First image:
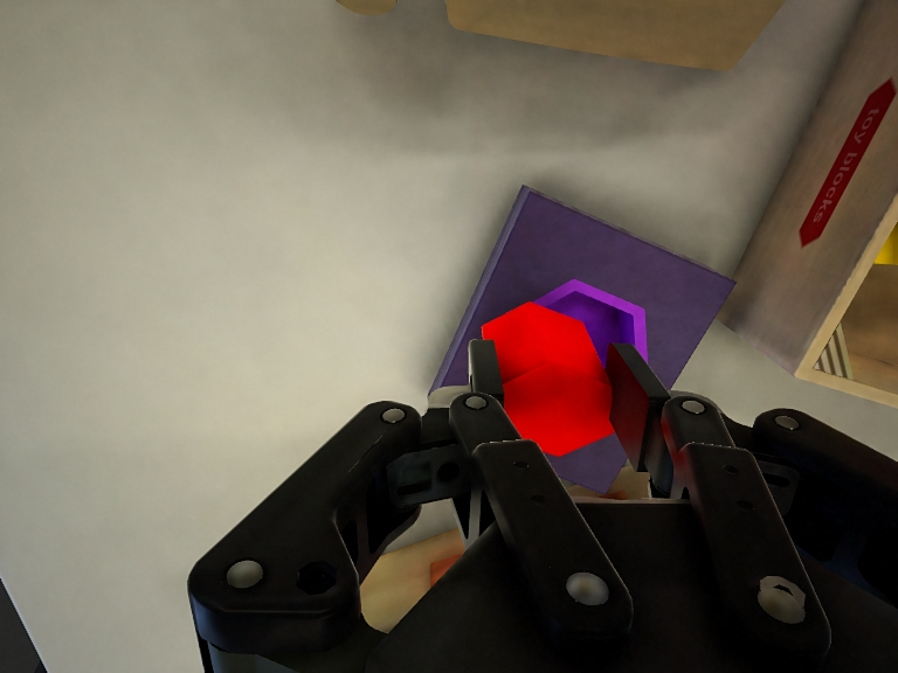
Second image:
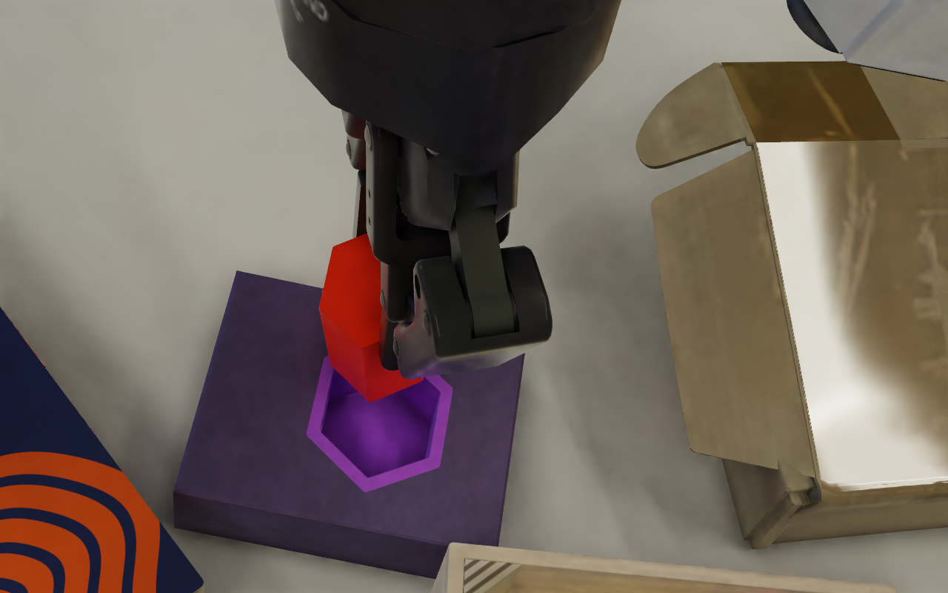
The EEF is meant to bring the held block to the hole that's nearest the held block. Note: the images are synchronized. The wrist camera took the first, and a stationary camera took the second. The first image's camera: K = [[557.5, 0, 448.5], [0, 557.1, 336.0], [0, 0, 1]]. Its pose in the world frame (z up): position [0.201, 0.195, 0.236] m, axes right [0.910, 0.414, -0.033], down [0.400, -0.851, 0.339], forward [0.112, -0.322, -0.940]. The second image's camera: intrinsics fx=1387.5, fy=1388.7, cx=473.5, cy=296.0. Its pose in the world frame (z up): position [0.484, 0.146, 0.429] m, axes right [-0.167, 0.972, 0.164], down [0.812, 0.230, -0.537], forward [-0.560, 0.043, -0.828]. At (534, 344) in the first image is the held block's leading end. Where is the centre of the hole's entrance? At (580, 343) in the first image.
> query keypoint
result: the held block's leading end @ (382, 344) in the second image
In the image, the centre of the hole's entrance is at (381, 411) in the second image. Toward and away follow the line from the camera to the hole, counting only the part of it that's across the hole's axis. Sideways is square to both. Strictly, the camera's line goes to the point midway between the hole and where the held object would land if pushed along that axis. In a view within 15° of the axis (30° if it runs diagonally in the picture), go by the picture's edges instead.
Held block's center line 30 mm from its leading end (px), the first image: (548, 393)
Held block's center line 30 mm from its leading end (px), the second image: (376, 300)
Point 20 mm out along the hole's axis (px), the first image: (591, 364)

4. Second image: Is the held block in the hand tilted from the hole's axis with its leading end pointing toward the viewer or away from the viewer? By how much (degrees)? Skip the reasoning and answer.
Away, 6.2°

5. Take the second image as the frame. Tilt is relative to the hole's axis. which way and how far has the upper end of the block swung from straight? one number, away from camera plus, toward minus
-6.2°
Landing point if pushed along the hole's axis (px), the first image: (531, 334)
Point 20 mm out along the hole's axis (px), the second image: (388, 380)
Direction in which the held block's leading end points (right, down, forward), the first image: [-0.01, -0.50, 0.87]

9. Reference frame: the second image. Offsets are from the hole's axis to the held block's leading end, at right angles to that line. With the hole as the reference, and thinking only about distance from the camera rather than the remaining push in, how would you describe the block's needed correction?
Closer to the camera

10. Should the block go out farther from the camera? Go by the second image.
No
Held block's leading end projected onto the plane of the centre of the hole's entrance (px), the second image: (378, 360)
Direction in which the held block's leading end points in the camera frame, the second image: [-0.01, 0.47, 0.88]
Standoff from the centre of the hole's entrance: 10.4 mm

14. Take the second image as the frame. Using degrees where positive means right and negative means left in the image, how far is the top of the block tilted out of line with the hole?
-8.2°

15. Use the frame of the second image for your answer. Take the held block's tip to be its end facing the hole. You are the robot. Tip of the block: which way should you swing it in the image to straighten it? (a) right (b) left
b

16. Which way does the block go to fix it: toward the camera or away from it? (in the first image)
Away from the camera, 10.7 mm.

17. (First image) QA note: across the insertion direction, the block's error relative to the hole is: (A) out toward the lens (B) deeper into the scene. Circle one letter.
A

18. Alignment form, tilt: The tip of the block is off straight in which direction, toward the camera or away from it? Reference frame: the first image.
The tip is off straight by 10.1° toward the camera.
